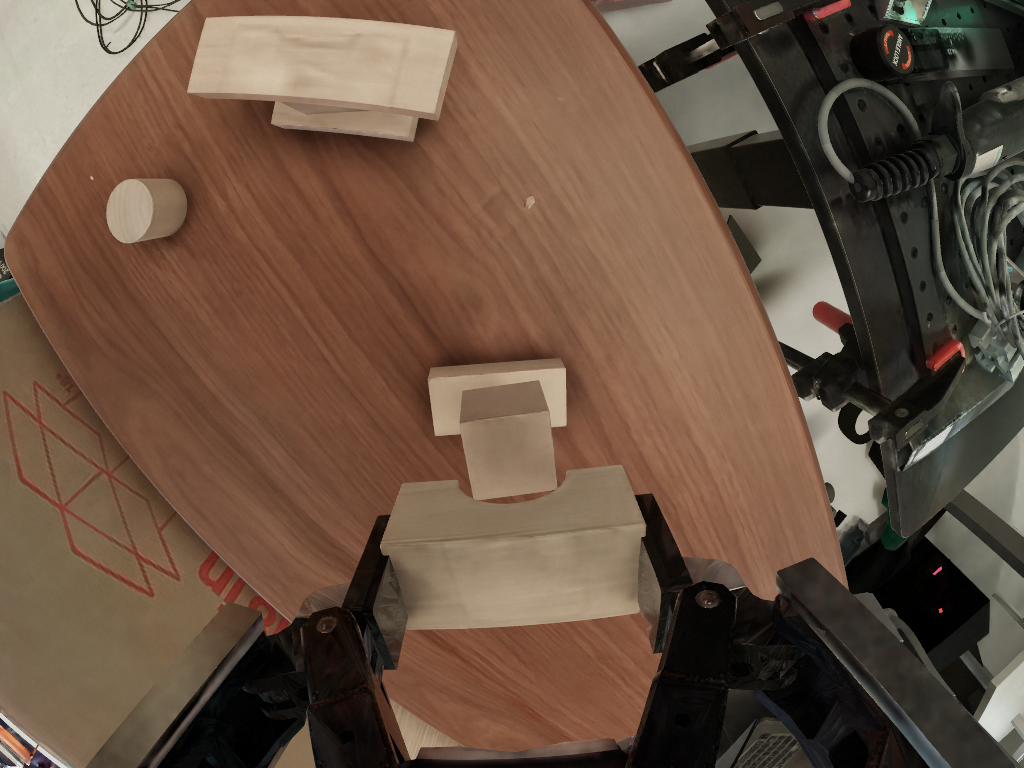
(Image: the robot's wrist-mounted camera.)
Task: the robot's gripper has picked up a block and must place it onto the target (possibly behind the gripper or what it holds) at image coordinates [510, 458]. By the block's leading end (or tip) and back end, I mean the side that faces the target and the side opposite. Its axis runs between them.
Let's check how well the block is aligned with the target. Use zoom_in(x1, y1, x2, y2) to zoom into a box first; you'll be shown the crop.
zoom_in(310, 340, 690, 720)
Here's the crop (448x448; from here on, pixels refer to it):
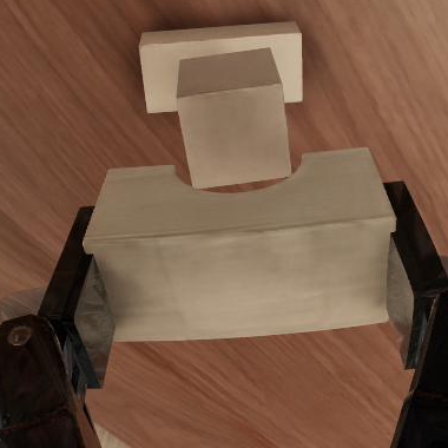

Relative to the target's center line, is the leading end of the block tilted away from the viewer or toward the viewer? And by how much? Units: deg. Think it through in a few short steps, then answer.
If it were straight, the block would be seen about 36° from end-on
It's seen about 35° from end-on
Its back end leans 36 - 35 = 1° toward the viewer, so its leading end points away from the viewer
Answer: away, 1°

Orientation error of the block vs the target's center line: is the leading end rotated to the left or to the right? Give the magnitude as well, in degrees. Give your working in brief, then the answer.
Leading end at (242, 209)
20 mm back along its center line: (243, 262)
If it were straight, that would be at (249, 263)
The difference has a component of 5.2 px to the left
At about 4.7 px/mm, that's 5.2 / 4.7 = 1.1 mm
Its back end leans asin(1.1 / 20) = 3° that way, so its leading end points to the right
Answer: right, 3°

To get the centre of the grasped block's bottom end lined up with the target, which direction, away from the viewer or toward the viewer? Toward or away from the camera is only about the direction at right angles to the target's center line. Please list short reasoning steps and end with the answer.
Leading end at (242, 209), target at (236, 139)
Gap along the axis ≈ 26.1 mm
Pushed straight on, it lands at (236, 155)
Its miss has a component of 15.9 px away from the viewer
Scale that way ≈ 3.1 px/mm
Offset = 15.9 / 3.1 = 5.1 mm
Answer: toward

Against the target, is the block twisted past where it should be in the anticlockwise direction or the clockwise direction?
clockwise

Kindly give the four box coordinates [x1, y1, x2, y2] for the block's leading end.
[108, 145, 367, 262]

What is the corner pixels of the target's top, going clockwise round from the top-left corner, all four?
(173, 98), (283, 82), (293, 177), (192, 191)
